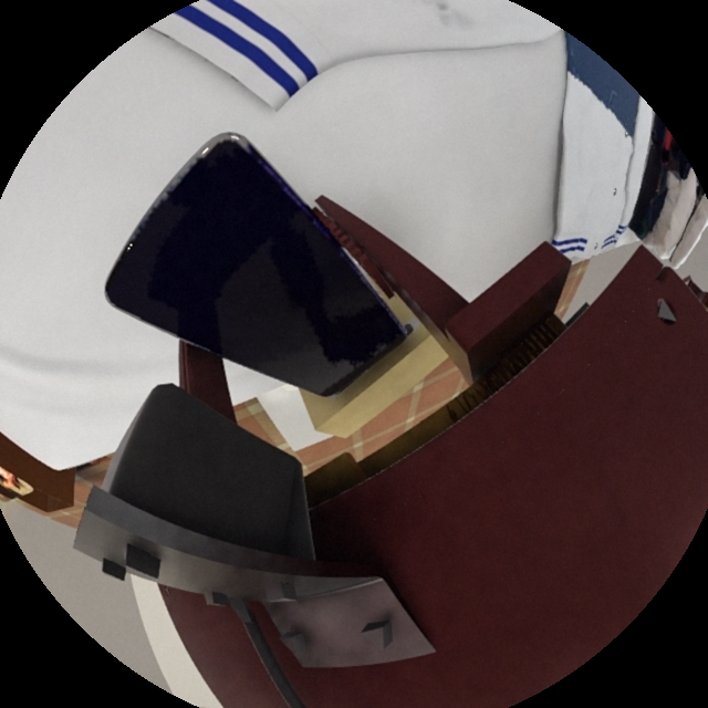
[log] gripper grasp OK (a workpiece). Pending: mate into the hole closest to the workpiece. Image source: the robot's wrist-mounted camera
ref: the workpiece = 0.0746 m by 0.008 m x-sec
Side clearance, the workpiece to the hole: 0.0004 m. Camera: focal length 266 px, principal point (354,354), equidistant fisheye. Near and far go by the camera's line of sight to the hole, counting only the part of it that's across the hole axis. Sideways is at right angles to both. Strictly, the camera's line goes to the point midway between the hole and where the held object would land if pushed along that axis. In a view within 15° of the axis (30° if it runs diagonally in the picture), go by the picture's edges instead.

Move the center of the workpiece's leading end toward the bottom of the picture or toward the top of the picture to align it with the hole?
up
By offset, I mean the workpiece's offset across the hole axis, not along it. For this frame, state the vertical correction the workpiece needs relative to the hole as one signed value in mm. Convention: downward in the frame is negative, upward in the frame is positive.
+5.8 mm
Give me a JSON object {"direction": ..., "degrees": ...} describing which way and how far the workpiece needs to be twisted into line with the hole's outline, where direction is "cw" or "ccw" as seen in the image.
{"direction": "ccw", "degrees": 2}
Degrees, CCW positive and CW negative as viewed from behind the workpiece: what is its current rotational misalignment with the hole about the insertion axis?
-2°
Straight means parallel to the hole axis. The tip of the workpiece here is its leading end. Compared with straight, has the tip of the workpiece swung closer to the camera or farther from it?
farther
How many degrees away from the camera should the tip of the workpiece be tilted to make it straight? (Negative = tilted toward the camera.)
-6°
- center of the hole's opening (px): (371,360)
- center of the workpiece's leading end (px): (366,366)
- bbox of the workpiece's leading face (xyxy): [330, 337, 404, 393]
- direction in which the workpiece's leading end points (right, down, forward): [0.46, 0.33, 0.83]
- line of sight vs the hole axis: 37°
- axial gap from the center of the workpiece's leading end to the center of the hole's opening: 2.9 mm
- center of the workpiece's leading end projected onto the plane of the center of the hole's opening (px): (368,368)
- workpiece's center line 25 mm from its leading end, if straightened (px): (346,353)
